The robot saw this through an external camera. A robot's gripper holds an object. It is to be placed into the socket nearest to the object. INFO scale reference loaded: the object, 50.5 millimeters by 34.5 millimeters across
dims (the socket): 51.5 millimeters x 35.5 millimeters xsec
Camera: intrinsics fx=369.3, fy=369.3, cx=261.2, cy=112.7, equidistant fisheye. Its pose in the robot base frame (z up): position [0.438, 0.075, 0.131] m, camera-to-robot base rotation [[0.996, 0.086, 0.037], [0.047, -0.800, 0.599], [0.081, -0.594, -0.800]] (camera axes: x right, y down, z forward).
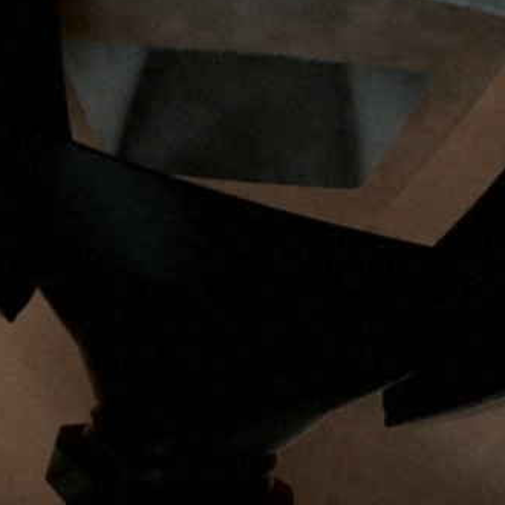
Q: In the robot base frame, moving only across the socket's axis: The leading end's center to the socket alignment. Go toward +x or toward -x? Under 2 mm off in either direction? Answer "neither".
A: neither

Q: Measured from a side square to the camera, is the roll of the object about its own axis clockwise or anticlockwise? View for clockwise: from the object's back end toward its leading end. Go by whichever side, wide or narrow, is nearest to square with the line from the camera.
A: clockwise

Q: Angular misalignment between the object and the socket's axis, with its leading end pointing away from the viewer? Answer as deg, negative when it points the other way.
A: 2

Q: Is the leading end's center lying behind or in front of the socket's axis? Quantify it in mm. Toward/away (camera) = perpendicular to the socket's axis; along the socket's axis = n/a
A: 0.4 mm behind

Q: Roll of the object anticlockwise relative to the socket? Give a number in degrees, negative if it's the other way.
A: -6

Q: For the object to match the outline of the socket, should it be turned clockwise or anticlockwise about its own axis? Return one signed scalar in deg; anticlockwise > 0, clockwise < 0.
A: 6

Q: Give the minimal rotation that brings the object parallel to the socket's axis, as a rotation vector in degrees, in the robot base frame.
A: [2, 0, 10]

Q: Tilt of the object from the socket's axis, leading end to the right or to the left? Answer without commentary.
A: right

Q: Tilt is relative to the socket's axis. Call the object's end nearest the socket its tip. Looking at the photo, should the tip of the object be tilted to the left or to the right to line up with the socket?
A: To the left.

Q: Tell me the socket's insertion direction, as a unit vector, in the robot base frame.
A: [0.00, 1.00, 0.00]

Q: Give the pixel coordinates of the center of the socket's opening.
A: (237,132)

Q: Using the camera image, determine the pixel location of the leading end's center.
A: (237,250)

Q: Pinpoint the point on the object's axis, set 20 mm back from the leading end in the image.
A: (197,391)

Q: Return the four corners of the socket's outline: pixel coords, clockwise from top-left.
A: (53,40), (435,74), (359,189), (112,167)

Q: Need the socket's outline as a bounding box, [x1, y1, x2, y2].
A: [53, 40, 435, 189]

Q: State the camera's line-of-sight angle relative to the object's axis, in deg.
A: 72

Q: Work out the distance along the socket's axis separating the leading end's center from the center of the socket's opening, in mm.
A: 19.0

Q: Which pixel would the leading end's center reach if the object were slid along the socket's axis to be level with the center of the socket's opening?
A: (247,134)

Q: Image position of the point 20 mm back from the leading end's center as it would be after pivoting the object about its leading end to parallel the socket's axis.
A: (227,396)

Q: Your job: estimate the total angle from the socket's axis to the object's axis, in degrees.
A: 11
